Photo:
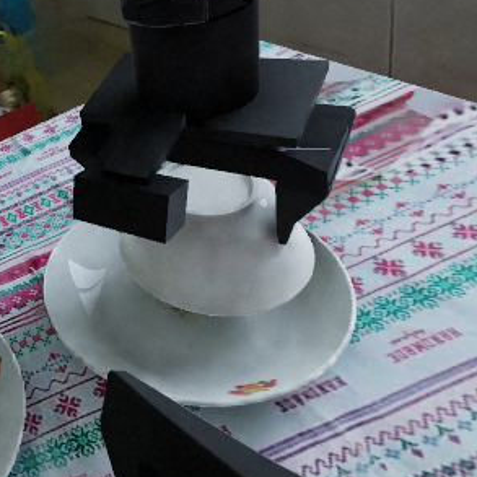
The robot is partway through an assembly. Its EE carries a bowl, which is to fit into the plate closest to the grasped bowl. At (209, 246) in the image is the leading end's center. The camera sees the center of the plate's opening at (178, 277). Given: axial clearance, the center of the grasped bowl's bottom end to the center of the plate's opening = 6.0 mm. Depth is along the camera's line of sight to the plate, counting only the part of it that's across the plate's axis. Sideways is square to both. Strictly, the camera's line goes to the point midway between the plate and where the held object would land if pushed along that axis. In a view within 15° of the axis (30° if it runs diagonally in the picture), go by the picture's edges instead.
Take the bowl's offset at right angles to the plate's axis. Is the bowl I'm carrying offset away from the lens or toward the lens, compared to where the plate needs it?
It's offset away from the lens.
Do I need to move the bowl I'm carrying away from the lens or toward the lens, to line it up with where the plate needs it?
I need to move it toward the lens.
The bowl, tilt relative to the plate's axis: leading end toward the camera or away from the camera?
Away
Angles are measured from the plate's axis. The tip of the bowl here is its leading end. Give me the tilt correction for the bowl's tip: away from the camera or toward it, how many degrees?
Toward the camera, 4°
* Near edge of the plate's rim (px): (193, 399)
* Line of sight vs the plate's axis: 43°
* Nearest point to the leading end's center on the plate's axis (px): (177, 271)
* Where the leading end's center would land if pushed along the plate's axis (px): (209, 252)
